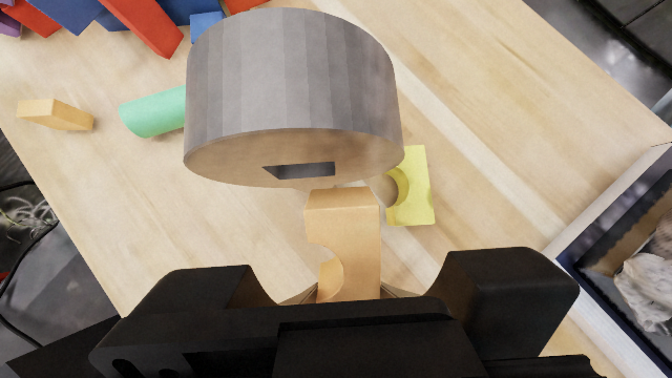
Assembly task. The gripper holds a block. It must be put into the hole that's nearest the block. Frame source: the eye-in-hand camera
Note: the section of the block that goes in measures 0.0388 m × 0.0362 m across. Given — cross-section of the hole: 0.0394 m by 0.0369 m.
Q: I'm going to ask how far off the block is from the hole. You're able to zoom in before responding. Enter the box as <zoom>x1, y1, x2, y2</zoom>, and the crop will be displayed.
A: <zoom>160, 58, 480, 378</zoom>
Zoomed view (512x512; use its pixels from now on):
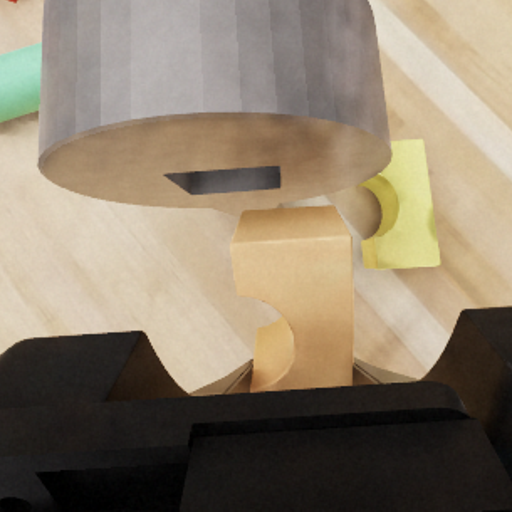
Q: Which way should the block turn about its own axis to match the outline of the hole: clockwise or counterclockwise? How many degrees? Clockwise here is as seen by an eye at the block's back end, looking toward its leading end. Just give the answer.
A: Clockwise, 2°
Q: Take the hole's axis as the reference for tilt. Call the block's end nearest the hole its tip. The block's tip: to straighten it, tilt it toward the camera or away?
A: Away, by 27°.
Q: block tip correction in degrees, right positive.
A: 2
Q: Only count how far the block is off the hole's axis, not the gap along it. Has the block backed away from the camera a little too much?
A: No
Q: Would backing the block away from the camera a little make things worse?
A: No
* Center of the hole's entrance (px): [229, 182]
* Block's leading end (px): [289, 220]
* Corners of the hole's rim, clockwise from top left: [161, 173], [280, 165], [281, 188], [191, 195]
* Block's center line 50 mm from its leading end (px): [297, 335]
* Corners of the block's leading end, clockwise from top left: [240, 207], [335, 201], [353, 236], [228, 244]
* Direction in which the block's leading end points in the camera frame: [-0.07, -0.94, -0.32]
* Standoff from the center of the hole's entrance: 17 mm
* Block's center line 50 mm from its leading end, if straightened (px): [301, 368]
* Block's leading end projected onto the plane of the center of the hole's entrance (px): [285, 173]
